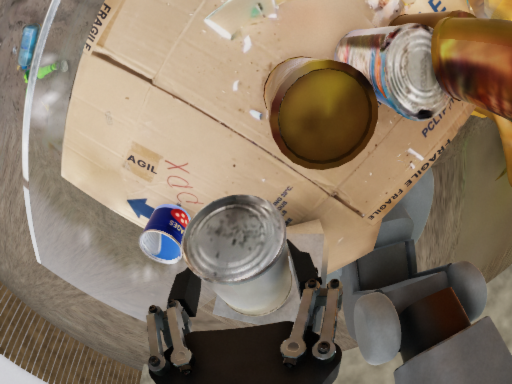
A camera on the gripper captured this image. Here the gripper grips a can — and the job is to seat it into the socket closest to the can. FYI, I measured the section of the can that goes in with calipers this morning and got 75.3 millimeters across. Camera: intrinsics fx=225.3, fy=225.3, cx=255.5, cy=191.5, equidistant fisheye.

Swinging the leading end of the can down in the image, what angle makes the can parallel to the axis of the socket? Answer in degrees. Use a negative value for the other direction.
-14.0

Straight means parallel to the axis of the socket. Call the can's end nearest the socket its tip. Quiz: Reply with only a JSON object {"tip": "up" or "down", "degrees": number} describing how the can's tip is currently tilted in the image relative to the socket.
{"tip": "down", "degrees": 14.0}

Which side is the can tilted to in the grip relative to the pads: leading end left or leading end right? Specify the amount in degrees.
Left, 0.5°

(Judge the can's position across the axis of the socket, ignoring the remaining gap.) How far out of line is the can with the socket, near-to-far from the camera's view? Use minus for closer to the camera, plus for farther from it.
-3.5 mm

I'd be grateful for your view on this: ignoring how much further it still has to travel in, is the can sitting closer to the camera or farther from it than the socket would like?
closer

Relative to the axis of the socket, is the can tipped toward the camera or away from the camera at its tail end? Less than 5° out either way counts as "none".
Toward

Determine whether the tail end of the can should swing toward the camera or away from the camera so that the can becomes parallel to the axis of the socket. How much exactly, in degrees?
Away, 7.0°

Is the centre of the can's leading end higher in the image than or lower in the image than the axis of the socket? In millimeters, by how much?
Lower, 7.5 mm

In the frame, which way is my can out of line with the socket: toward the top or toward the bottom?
bottom

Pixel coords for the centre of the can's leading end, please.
(255, 282)

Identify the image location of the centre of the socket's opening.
(266, 280)

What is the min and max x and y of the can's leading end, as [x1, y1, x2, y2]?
[220, 251, 292, 316]

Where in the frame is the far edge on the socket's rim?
(240, 266)

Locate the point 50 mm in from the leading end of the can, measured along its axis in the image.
(246, 262)

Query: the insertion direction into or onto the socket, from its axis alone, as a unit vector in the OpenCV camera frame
[0.38, 0.53, 0.76]

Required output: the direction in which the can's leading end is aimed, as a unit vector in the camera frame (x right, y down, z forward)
[0.16, 0.68, 0.71]

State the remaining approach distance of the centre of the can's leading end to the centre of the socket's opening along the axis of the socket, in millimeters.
Hard to tell from this far: about 11 to 39 mm. A closer look would help.

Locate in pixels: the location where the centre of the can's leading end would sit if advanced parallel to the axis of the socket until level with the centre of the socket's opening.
(265, 287)
